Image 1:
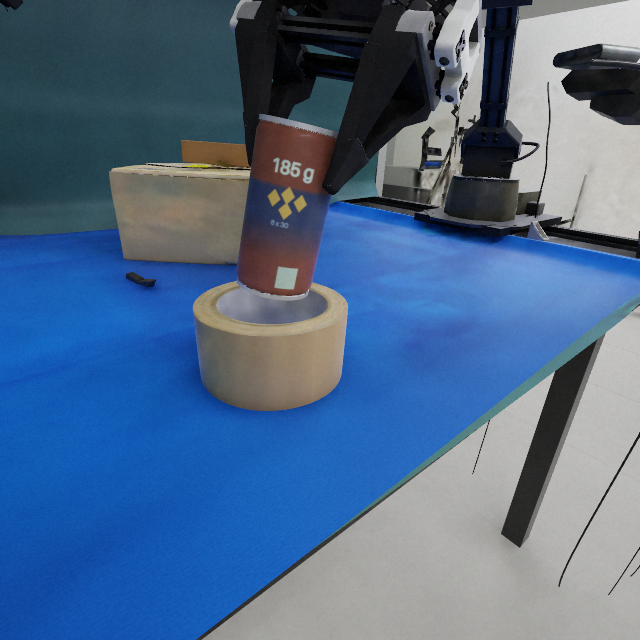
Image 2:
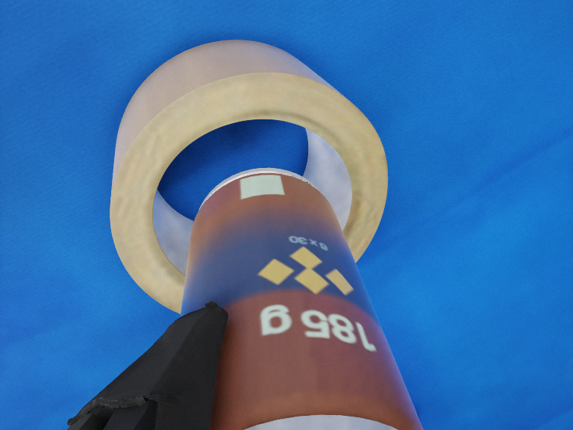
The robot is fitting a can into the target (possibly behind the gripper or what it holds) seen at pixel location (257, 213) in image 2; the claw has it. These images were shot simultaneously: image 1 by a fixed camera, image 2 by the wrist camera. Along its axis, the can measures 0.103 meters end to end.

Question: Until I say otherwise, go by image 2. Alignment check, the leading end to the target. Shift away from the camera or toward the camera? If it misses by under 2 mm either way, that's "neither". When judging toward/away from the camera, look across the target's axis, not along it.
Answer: neither
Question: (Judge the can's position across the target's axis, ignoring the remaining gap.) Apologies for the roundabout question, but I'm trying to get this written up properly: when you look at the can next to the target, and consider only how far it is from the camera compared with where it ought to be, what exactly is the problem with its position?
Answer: It's too far from the camera
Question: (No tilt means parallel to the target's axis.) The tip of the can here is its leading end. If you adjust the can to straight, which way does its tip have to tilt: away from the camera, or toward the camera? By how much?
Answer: Toward the camera, 5.3 degrees
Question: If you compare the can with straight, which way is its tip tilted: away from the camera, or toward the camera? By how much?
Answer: Away from the camera, 5.3 degrees
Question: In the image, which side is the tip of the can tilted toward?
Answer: Right
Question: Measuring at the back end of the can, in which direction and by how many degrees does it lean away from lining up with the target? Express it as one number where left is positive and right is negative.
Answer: +8.6°
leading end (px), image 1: x=272, y=285
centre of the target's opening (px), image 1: x=273, y=302
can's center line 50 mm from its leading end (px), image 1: x=286, y=213
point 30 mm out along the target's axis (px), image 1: x=272, y=260
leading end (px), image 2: x=264, y=232
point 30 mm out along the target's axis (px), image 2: x=278, y=257
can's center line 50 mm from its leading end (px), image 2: x=277, y=325
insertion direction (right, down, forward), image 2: [-0.27, -0.49, 0.83]
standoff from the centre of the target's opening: 12 mm
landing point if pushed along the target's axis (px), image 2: x=257, y=215
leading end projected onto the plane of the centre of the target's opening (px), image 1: x=273, y=301
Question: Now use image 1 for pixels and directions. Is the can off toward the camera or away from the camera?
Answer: away from the camera
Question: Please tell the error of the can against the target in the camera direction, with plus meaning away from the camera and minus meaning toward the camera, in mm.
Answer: +1 mm
